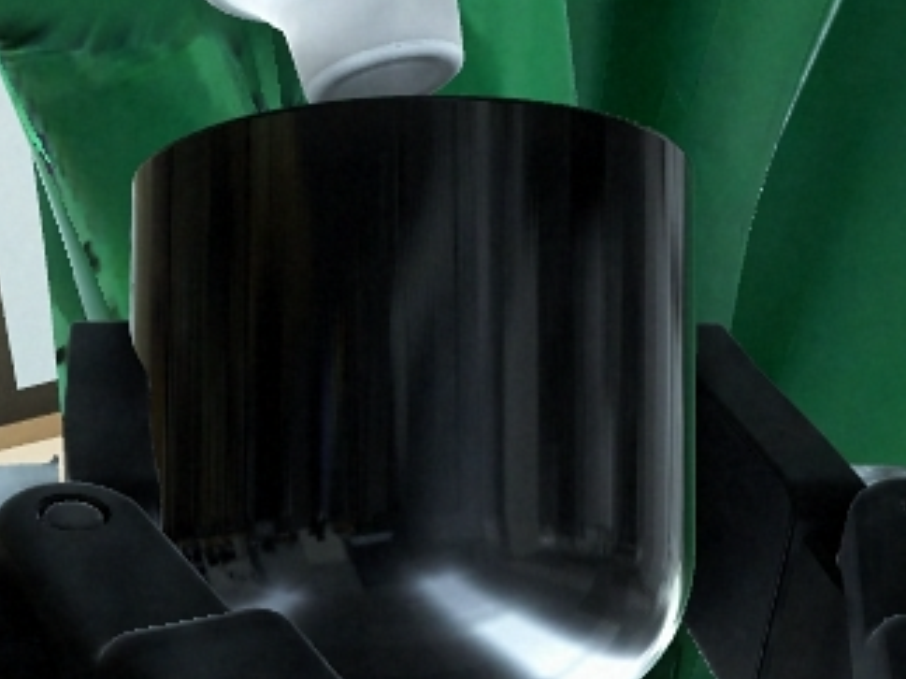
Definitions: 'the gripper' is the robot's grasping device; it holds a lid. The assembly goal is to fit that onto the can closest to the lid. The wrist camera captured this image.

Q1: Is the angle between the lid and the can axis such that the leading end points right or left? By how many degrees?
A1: Right, 12 degrees
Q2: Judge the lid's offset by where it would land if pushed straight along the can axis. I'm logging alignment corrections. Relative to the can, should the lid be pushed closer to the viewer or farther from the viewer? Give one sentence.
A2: It should be pushed closer to the viewer.
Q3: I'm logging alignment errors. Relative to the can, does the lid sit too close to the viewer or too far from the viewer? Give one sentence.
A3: It sits too far from the viewer.
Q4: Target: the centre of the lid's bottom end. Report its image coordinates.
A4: (404, 190)
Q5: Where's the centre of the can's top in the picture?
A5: (386, 86)
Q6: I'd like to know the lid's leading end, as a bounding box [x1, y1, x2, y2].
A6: [132, 93, 695, 260]
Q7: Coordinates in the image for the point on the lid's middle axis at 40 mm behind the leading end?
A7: (401, 599)
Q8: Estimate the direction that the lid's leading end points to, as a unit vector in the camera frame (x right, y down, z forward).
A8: [0.04, -0.99, 0.15]
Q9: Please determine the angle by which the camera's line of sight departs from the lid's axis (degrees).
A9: 73 degrees
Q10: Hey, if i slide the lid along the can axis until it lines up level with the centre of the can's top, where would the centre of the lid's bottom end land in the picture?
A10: (382, 92)
